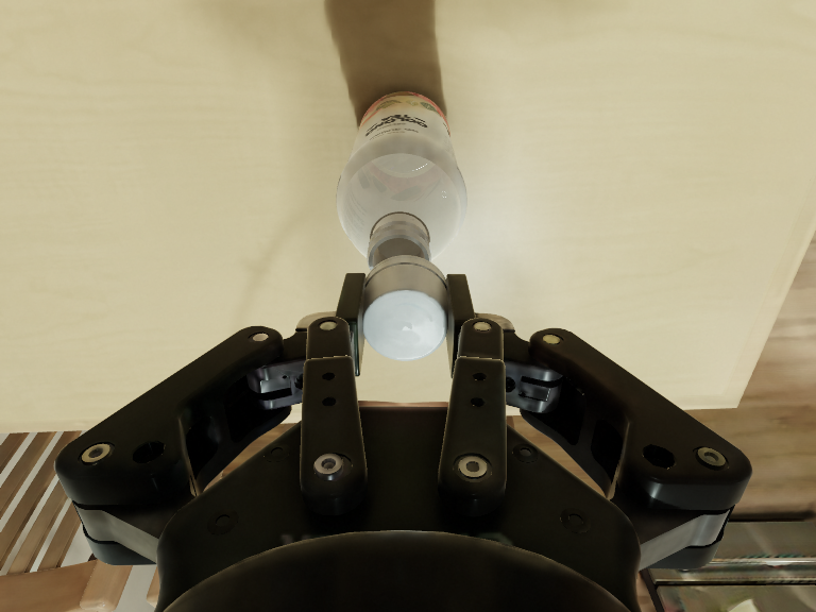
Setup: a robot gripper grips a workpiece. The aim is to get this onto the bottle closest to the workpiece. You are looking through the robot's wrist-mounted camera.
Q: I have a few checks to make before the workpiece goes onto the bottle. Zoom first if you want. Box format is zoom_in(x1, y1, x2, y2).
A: zoom_in(330, 210, 480, 360)
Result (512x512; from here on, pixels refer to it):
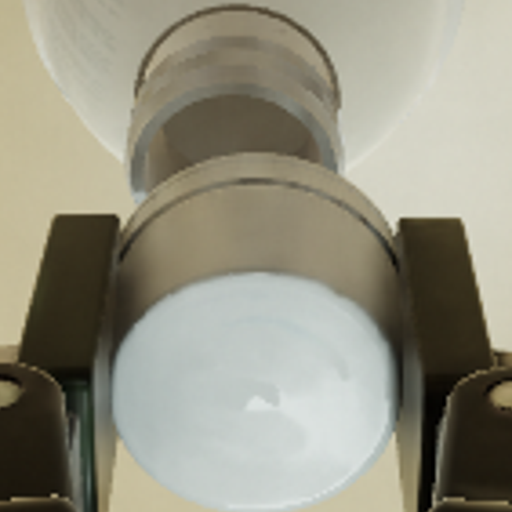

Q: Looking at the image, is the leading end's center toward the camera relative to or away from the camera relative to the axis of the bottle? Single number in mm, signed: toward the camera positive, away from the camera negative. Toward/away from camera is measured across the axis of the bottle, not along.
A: -3.1

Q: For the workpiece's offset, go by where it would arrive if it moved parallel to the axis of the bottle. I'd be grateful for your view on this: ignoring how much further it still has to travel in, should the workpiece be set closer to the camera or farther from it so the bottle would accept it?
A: closer

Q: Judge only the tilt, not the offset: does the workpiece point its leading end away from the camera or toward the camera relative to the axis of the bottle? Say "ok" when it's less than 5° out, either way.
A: ok

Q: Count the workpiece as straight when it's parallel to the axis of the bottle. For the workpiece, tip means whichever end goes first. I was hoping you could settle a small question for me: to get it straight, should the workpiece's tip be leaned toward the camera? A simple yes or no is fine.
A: Yes
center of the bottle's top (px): (234, 177)
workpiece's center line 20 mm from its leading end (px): (255, 383)
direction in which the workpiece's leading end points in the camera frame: [0.01, -0.51, 0.86]
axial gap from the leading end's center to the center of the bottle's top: 19.6 mm
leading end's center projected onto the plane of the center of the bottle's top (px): (259, 200)
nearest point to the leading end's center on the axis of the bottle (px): (230, 261)
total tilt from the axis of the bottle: 3°
